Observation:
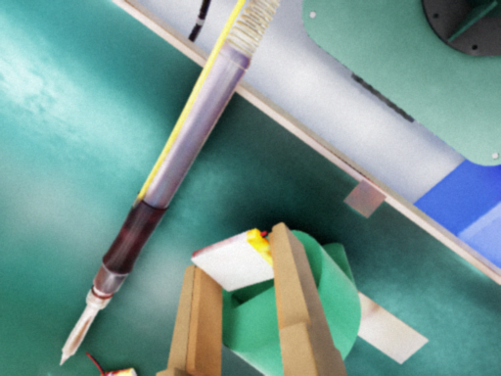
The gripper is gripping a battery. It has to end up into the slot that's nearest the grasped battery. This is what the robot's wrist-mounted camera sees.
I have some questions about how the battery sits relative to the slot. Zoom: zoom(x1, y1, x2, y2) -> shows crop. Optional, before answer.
zoom(200, 200, 350, 350)
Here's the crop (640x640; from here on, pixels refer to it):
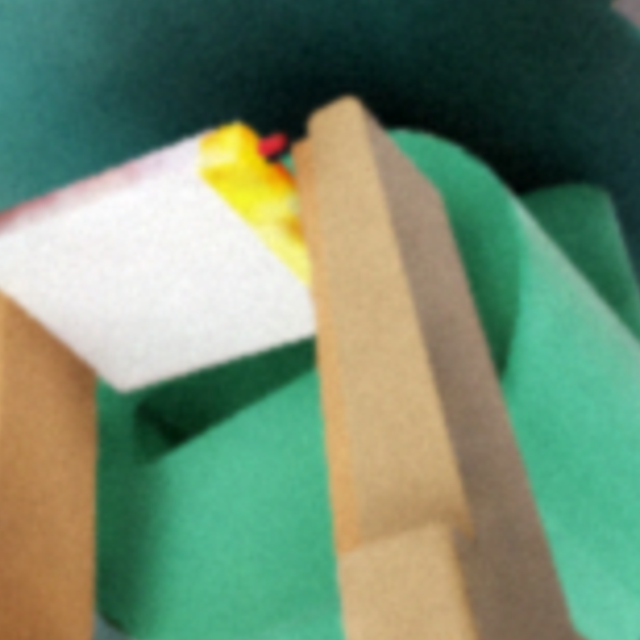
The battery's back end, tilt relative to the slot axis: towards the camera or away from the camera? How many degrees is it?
1° towards
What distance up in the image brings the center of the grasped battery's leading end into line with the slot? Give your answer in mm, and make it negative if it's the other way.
0.3
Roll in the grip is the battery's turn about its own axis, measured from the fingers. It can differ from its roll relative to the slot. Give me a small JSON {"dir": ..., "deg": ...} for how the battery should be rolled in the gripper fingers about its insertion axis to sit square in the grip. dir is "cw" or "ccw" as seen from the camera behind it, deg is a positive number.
{"dir": "ccw", "deg": 7}
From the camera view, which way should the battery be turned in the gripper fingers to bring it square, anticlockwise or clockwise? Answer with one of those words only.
anticlockwise
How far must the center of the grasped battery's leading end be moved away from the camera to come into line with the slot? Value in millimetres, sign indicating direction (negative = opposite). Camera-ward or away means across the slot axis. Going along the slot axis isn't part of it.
-0.1
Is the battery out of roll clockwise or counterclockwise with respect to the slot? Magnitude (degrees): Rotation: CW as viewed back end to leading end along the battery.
14° clockwise
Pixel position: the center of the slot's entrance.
[271, 357]
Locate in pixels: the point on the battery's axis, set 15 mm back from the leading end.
[149, 231]
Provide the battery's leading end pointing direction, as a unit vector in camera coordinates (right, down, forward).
[0.55, 0.71, 0.44]
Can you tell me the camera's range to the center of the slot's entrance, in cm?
12.6 cm
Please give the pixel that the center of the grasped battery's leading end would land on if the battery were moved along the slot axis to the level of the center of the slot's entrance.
[269, 359]
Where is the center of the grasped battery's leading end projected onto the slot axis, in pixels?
[254, 340]
